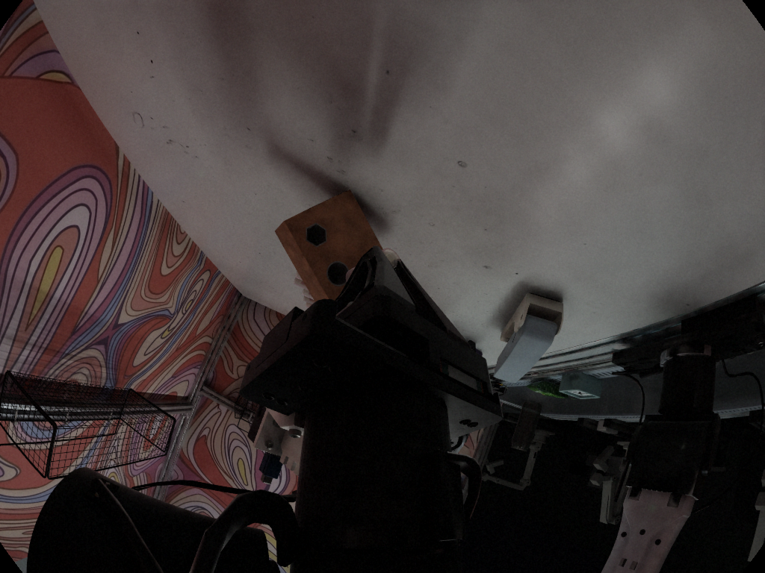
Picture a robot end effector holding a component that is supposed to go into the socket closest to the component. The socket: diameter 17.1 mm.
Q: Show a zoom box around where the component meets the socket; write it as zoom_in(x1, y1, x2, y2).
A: zoom_in(290, 220, 410, 340)
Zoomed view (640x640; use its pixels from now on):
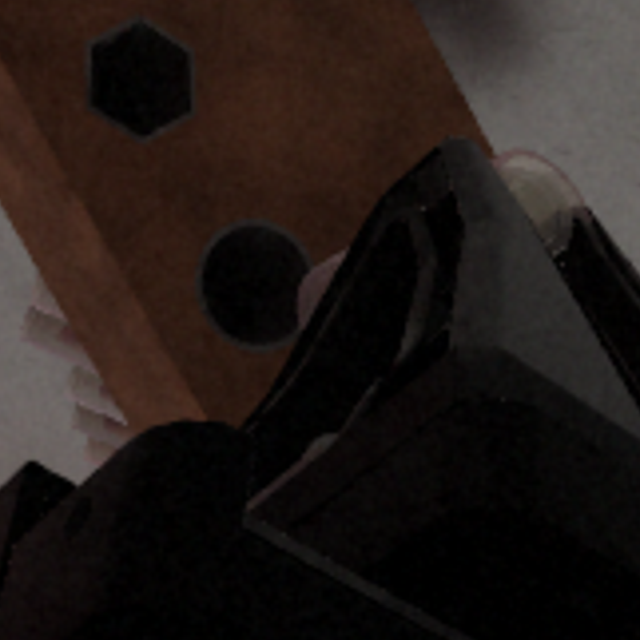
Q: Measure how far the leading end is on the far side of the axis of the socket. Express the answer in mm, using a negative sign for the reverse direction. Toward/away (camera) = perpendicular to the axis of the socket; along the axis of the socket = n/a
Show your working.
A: Leading end at (346, 319), socket at (257, 285)
Gap along the axis ≈ 31.0 mm
Pushed straight in, it lands at (244, 346)
Its miss has a component of 29.7 px closer to the camera
Scale that way ≈ 6.37 px/mm
Offset = 29.7 / 6.37 = 4.7 mm
So: -4.7
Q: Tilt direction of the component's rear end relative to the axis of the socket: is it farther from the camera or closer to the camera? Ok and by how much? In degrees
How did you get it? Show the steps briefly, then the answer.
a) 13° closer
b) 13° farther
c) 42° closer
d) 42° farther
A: If it were straight, the component would be seen about 29° from end-on
It's seen about 42° from end-on
Its rear end leans 42 - 29 = 13° farther from the camera, so its leading end points closer to the camera
So: b
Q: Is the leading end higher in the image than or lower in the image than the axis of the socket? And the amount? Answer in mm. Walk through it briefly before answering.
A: Leading end at (346, 319), socket at (257, 285)
Gap along the axis ≈ 31.0 mm
Pushed straight in, it lands at (244, 346)
Its miss has a component of 54.9 px down in the image
Scale that way ≈ 7.08 px/mm
Offset = 54.9 / 7.08 = 7.8 mm
So: 7.8 mm lower
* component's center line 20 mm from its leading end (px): (447, 263)
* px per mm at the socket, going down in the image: 7.0
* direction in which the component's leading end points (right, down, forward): [-0.65, 0.31, 0.70]
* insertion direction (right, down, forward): [-0.54, 0.10, 0.84]
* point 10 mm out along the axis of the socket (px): (288, 275)
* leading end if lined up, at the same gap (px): (360, 251)
